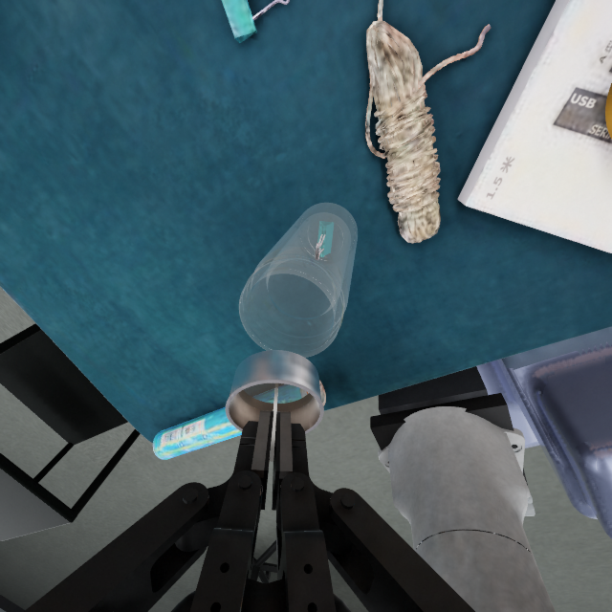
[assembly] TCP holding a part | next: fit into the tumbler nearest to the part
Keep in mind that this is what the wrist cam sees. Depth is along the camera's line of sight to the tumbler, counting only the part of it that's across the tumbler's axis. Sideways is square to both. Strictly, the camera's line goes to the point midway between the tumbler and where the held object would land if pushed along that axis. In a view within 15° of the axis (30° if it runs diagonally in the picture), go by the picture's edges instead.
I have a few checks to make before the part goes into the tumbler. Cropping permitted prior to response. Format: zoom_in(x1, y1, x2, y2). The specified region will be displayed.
zoom_in(160, 160, 490, 490)
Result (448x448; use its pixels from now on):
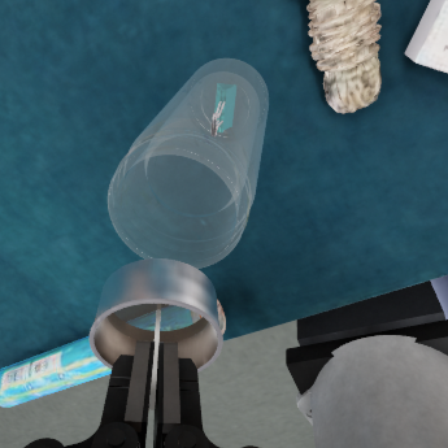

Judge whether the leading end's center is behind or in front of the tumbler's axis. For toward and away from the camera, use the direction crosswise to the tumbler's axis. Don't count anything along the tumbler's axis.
behind

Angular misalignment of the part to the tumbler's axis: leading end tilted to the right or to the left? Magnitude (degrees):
14 degrees left

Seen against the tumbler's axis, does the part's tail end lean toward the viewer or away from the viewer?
away

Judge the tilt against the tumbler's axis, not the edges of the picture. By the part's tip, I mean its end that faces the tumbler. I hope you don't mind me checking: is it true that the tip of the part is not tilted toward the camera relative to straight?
No

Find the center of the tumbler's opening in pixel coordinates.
(174, 213)

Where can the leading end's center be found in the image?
(159, 299)

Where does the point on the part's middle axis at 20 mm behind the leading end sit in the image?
(156, 340)

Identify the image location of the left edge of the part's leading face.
(103, 286)

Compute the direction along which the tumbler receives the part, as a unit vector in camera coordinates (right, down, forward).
[0.18, -0.46, 0.87]

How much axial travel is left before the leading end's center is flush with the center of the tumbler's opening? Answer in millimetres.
23.8 mm

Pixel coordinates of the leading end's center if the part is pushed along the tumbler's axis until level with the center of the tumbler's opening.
(172, 265)

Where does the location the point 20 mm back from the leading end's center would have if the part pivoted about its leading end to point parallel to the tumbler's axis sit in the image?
(145, 333)
